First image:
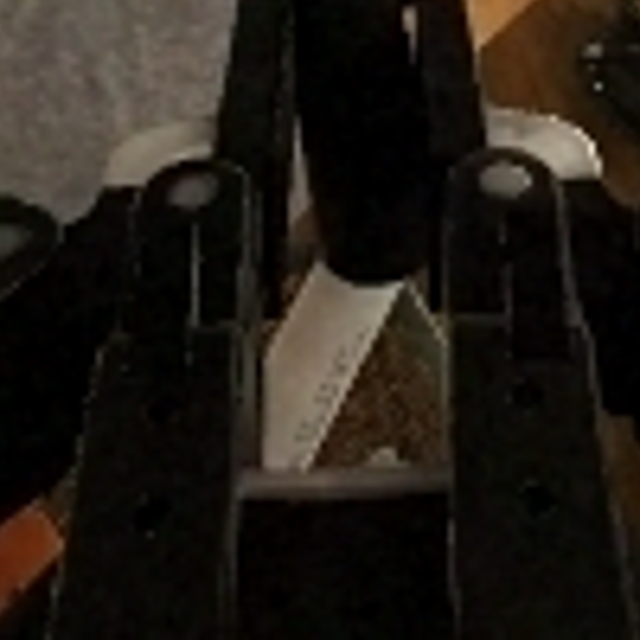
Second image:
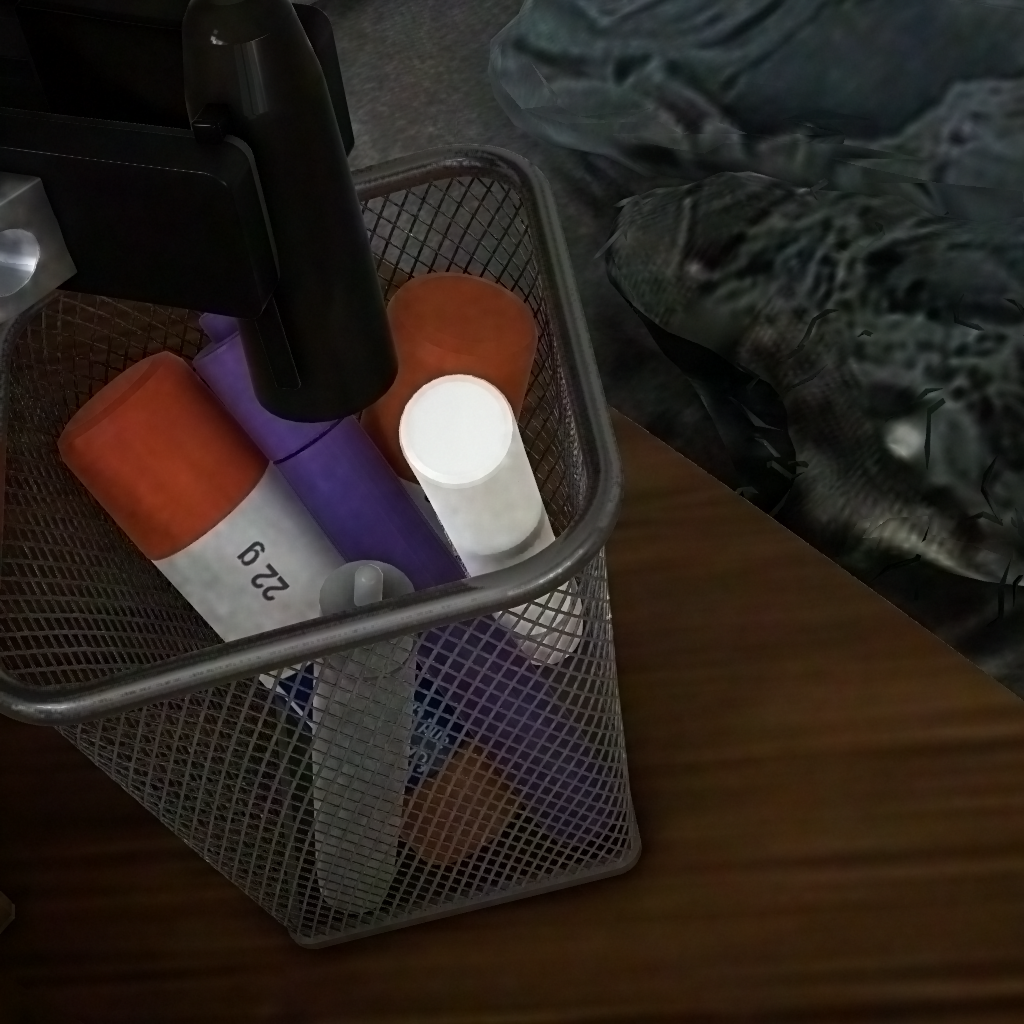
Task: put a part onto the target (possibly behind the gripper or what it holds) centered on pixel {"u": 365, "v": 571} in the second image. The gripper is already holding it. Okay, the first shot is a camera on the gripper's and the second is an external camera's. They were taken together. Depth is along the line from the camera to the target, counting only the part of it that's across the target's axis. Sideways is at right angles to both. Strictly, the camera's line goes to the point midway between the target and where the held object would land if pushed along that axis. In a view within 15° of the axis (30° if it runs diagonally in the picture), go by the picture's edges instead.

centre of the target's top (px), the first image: [384, 456]
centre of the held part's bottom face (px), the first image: [380, 236]
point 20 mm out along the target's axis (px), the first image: [386, 374]
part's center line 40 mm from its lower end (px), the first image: [344, 11]
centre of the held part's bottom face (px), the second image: [326, 376]
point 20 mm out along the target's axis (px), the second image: [320, 480]
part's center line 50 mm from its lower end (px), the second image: [235, 14]
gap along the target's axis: 40 mm
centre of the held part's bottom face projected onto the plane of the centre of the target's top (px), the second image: [416, 571]
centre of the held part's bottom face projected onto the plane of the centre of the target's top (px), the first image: [377, 407]

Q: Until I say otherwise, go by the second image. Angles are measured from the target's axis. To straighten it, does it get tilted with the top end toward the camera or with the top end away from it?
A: Top toward

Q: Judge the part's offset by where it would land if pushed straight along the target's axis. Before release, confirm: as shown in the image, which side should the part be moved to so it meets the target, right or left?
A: Left

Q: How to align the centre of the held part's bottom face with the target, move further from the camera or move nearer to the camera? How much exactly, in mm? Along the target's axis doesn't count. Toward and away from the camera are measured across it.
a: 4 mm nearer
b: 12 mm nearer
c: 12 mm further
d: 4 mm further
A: d

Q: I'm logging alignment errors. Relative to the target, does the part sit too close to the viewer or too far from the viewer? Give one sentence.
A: It sits too close to the viewer.

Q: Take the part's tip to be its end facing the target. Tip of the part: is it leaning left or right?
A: Left.

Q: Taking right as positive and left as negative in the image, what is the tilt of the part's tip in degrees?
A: -8.6°
